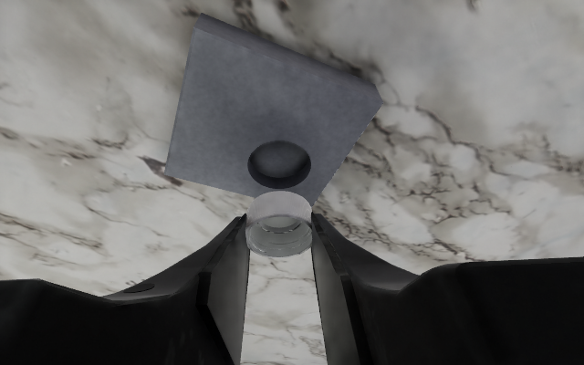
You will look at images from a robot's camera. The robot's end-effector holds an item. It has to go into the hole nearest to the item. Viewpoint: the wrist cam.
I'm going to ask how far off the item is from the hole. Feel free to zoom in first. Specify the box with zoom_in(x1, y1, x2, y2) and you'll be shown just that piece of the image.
zoom_in(200, 120, 350, 270)
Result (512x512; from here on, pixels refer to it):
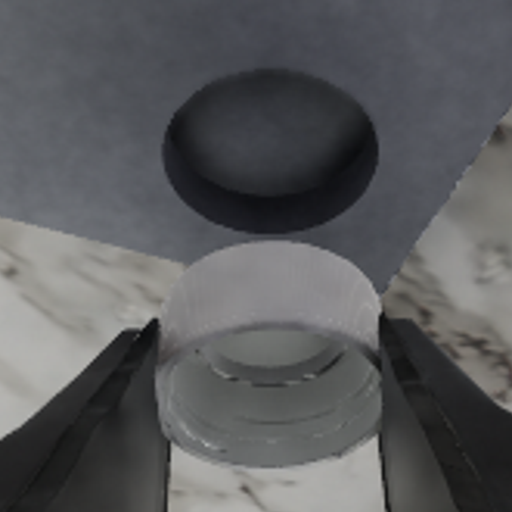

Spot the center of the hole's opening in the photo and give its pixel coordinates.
[270, 157]

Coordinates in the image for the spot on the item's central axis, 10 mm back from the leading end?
[272, 372]

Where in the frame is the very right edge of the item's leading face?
[380, 311]

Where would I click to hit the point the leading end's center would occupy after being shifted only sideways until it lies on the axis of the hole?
[272, 280]

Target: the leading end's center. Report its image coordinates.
[271, 314]

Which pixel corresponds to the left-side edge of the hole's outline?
[162, 158]

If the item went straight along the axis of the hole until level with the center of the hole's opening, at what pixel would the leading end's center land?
[269, 191]

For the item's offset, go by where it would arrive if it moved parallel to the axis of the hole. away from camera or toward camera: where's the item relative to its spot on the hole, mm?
away from camera, 6.8 mm

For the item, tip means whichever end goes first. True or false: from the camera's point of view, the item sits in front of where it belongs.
False

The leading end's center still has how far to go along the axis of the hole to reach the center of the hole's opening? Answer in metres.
0.0245 m

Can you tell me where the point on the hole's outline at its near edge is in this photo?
[269, 69]

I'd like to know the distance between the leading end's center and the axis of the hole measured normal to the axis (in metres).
0.0068
